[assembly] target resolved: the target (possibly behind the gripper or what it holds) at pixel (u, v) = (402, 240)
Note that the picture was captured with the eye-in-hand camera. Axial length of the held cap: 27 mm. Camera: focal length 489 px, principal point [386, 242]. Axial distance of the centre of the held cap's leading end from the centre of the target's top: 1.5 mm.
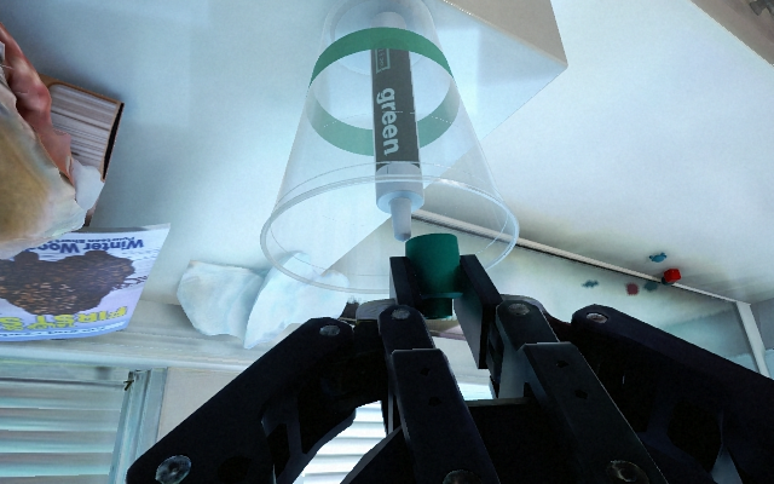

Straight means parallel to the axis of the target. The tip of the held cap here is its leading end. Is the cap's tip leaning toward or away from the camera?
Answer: It's leaning toward the camera.
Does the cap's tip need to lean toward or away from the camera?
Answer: It needs to lean away from the camera.
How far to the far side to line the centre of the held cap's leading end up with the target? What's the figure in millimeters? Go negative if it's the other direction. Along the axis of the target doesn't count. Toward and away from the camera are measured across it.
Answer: 2
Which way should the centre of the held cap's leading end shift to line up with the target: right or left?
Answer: Left
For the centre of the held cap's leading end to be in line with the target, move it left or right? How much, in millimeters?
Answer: 10 mm left
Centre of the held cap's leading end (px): [430, 239]
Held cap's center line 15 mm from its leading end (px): [434, 281]
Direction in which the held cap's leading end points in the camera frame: [-0.05, -0.96, 0.27]
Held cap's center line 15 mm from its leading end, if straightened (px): [434, 279]
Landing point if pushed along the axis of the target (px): [430, 235]
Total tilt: 11°
